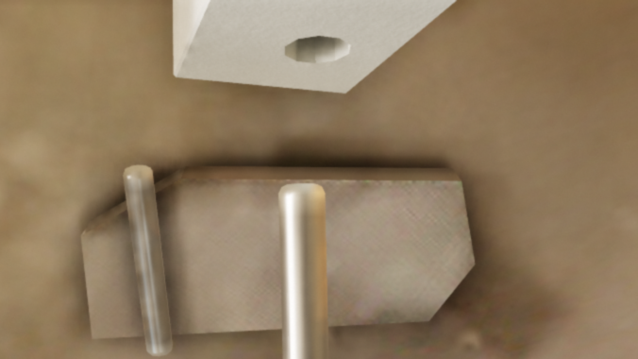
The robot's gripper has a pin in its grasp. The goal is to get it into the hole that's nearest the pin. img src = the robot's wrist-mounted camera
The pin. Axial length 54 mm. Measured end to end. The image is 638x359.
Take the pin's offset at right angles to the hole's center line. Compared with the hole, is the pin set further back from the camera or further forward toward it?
Further forward
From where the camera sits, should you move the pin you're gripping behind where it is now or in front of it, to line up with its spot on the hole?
Behind
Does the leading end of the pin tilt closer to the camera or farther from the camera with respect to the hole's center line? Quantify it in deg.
Closer, 8 degrees
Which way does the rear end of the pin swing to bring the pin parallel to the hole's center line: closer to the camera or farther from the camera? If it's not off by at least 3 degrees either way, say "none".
Closer
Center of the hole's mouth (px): (317, 50)
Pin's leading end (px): (301, 184)
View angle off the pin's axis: 86 degrees
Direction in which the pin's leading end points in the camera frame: [-0.02, -1.00, -0.06]
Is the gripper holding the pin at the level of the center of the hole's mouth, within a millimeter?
No
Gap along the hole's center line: 22.8 mm
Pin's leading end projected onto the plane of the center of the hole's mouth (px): (297, 39)
